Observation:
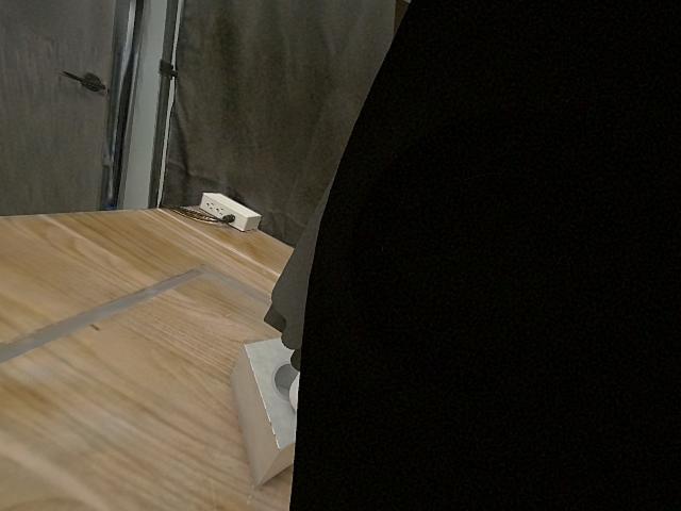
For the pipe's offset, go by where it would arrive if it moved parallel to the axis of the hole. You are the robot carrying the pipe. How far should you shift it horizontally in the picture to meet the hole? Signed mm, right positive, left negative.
-18.7 mm
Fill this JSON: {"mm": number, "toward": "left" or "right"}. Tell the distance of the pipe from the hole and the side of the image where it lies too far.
{"mm": 18.7, "toward": "right"}
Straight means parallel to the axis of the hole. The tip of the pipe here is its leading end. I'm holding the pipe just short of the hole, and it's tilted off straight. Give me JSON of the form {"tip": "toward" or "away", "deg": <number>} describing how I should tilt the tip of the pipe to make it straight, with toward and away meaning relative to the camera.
{"tip": "toward", "deg": 5.9}
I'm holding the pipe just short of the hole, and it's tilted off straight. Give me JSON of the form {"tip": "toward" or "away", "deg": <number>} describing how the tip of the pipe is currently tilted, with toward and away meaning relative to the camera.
{"tip": "away", "deg": 5.9}
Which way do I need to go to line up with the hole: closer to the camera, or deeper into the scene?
Deeper into the scene.
